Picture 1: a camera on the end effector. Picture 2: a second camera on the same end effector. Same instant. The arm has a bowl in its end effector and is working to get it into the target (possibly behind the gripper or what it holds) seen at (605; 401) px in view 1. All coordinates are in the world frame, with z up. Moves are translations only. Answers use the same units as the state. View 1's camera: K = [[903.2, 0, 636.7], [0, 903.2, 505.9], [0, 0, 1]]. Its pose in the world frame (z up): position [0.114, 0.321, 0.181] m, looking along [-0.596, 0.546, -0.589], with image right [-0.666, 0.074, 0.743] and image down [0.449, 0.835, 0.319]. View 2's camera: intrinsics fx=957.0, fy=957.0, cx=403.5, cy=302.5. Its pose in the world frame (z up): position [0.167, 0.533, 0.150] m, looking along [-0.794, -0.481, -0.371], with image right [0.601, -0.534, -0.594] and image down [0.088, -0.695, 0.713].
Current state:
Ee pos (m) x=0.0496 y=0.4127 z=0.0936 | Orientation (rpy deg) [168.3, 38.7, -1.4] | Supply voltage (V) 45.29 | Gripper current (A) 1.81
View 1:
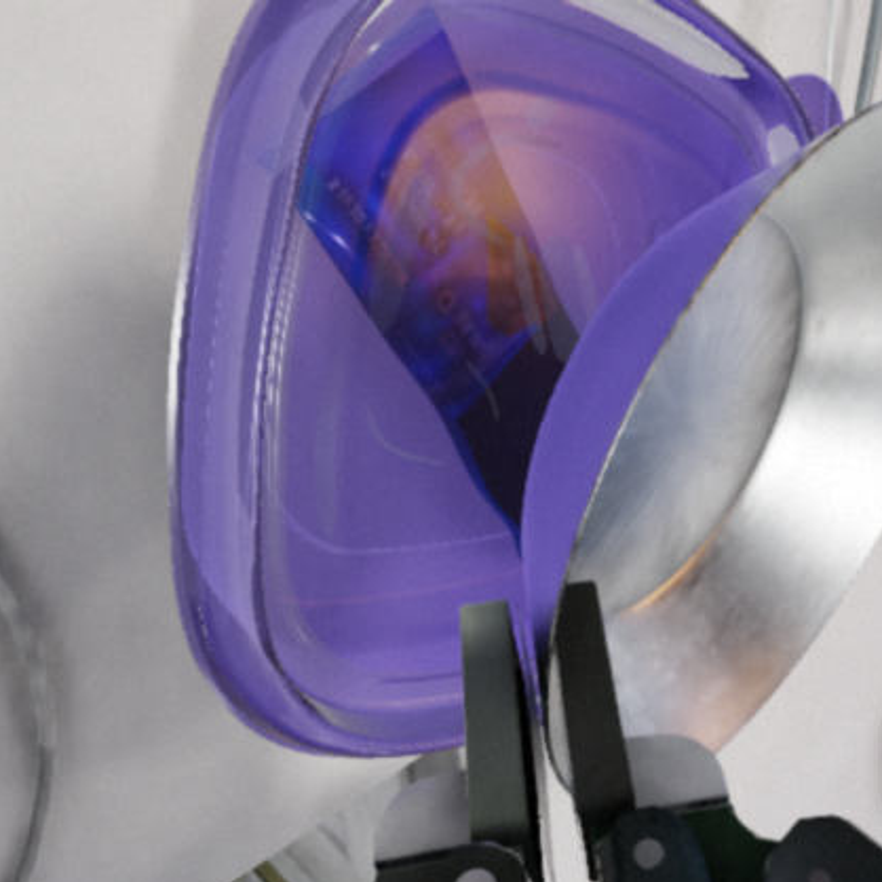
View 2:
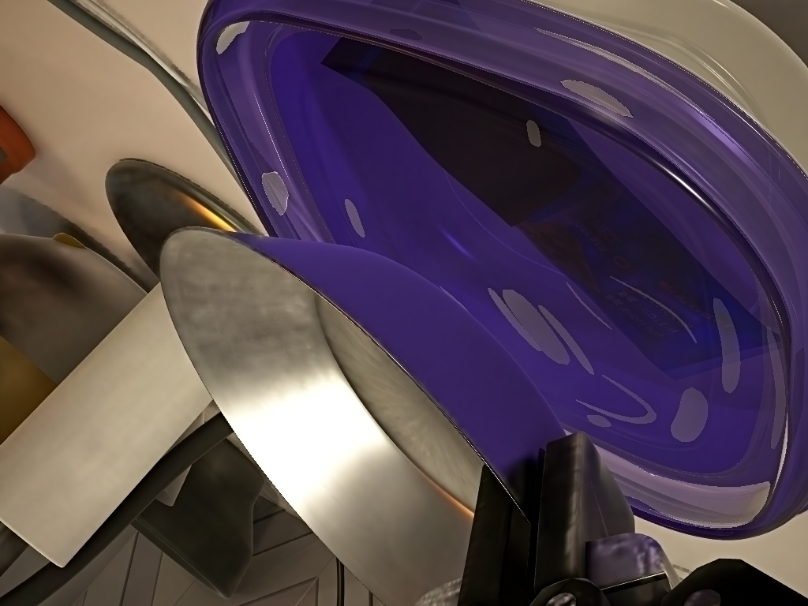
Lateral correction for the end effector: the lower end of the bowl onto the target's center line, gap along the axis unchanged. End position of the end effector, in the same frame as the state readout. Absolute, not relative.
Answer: x=0.0437 y=0.4171 z=0.0936
